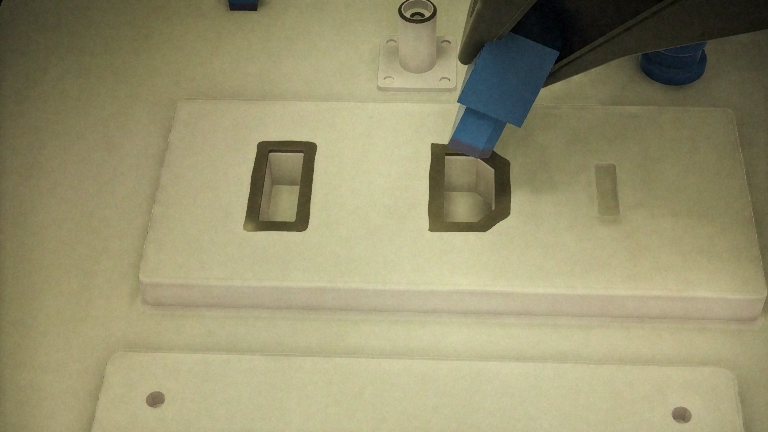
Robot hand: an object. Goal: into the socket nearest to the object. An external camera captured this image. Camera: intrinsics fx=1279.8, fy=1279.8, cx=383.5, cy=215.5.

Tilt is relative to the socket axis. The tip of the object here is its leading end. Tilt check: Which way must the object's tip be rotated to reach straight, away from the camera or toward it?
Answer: The tip must be rotated 14° away from the camera.
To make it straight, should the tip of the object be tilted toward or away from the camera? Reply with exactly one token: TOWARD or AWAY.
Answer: AWAY
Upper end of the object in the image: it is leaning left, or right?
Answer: right
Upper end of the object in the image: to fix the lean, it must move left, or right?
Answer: left
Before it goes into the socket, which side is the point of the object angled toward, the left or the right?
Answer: It's angled toward the left.
